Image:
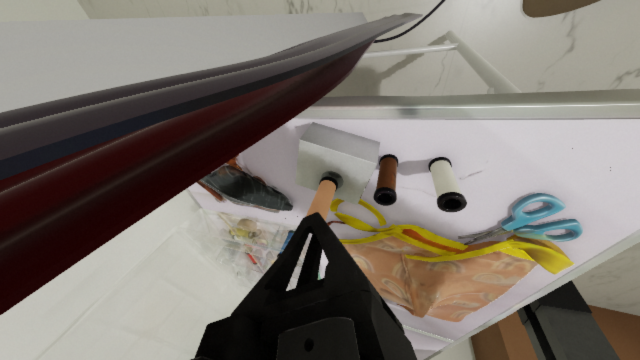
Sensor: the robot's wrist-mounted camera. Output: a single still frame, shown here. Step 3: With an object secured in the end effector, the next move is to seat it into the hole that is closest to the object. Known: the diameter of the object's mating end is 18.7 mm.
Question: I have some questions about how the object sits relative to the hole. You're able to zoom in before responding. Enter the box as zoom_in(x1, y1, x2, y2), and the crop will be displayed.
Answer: zoom_in(270, 160, 370, 260)
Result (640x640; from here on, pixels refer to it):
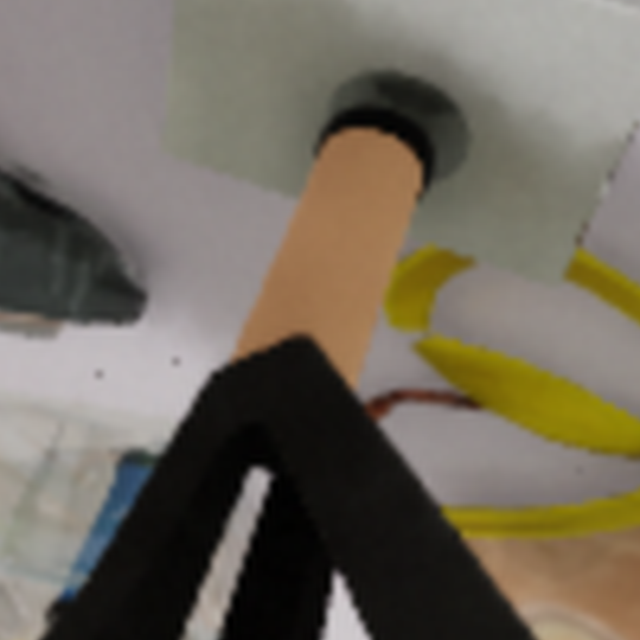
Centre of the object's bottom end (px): [378, 148]
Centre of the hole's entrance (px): [396, 130]
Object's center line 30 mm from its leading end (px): [325, 289]
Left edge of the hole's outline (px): [326, 103]
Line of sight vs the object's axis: 44°
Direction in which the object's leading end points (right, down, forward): [0.28, -0.64, 0.71]
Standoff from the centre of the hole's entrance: 0.4 mm
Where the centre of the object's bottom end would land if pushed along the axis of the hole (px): [379, 147]
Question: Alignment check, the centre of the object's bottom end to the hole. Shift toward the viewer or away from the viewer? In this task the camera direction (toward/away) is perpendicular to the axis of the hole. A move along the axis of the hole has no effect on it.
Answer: Toward
